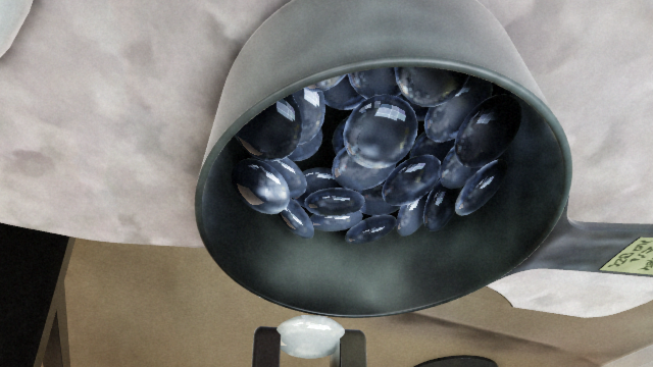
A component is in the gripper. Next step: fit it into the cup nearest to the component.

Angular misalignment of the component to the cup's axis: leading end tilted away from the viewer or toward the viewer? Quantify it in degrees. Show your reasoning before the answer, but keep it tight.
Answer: If it were straight, the component would be seen about 61° from end-on
It's seen about 61° from end-on
Its tail end leans 61 - 61 = 0°
So: 0 deg
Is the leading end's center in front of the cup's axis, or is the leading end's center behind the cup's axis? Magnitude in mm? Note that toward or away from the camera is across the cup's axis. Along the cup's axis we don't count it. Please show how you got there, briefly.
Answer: Leading end at (310, 323), cup at (374, 232)
Gap along the axis ≈ 19.8 mm
Pushed straight in, it lands at (308, 259)
Its miss has a component of 21.9 px away from the viewer
Scale that way ≈ 2.47 px/mm
Offset = 21.9 / 2.47 = 8.9 mm
So: Behind, 8.9 mm
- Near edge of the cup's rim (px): (383, 63)
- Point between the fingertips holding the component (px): (308, 343)
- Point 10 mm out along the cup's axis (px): (378, 265)
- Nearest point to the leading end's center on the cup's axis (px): (381, 300)
